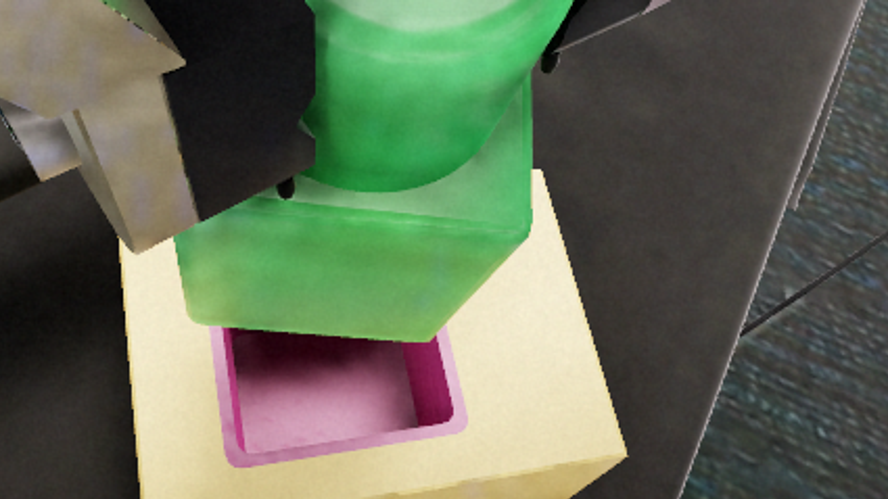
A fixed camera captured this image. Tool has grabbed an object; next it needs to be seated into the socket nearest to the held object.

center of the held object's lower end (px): x=319, y=220
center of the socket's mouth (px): x=331, y=337
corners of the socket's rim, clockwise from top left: x=212, y=257, x=413, y=234, x=456, y=421, x=238, y=456
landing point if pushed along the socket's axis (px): x=317, y=320
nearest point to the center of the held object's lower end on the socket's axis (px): x=338, y=241
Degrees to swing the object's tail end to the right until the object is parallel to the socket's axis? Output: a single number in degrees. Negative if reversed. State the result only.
-6
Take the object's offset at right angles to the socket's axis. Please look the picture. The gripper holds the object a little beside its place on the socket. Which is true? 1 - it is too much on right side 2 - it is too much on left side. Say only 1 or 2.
2
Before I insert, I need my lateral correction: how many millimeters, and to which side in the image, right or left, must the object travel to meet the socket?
3 mm, right
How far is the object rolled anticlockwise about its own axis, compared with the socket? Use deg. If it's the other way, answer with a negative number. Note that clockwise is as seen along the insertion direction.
-11
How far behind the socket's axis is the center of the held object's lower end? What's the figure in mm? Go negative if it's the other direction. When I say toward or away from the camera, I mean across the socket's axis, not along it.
3
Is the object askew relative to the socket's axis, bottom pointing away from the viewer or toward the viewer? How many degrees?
away, 9°
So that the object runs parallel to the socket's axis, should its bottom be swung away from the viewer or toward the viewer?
toward
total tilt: 11°
